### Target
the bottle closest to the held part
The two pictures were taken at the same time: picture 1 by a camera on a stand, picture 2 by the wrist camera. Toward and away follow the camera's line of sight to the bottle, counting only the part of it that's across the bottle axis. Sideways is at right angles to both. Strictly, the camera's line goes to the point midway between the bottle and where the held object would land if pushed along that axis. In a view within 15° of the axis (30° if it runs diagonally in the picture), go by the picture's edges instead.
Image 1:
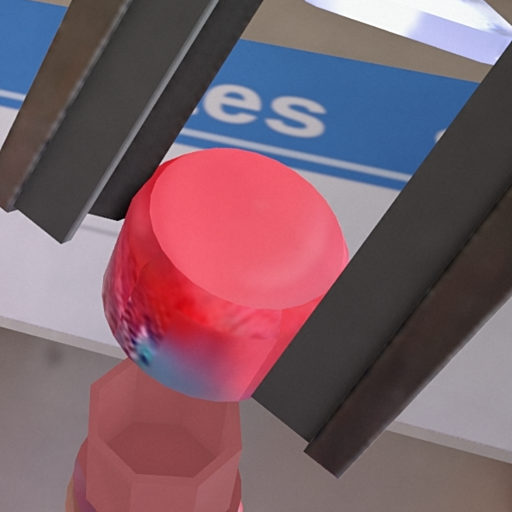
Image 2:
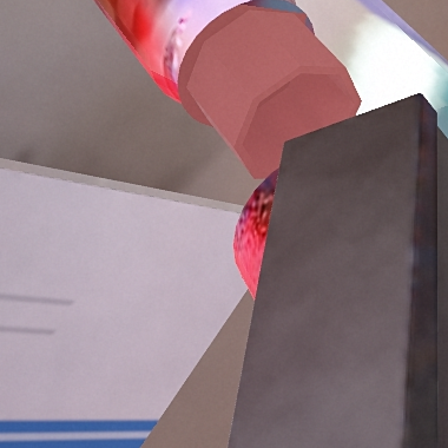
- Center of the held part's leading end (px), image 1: (203,307)
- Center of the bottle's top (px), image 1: (164,415)
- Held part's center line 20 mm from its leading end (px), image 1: (248,220)
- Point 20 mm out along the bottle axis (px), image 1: (174,332)
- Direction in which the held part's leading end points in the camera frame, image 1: [-0.16, 0.66, 0.74]
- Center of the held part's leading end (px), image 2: (324,223)
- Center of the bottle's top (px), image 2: (299,123)
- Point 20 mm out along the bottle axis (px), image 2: (364,198)
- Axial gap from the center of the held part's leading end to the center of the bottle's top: 18 mm
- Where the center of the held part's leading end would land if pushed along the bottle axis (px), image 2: (266,152)
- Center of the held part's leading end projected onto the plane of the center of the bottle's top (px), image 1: (192,384)
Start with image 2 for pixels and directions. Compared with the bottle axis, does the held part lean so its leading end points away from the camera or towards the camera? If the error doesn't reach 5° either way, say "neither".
Away
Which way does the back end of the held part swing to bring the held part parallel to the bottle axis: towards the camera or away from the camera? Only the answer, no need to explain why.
Away
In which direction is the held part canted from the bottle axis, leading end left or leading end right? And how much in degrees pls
Right, 3°
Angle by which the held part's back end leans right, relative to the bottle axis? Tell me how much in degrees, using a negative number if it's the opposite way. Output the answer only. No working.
-3
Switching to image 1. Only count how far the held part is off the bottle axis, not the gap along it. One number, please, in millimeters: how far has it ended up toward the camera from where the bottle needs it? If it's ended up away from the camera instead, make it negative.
-6 mm
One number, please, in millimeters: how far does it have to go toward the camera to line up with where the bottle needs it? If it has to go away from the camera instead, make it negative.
+6 mm
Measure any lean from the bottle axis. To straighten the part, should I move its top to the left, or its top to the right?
Top to the left
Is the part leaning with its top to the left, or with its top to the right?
Top to the right
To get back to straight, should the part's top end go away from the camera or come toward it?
Away
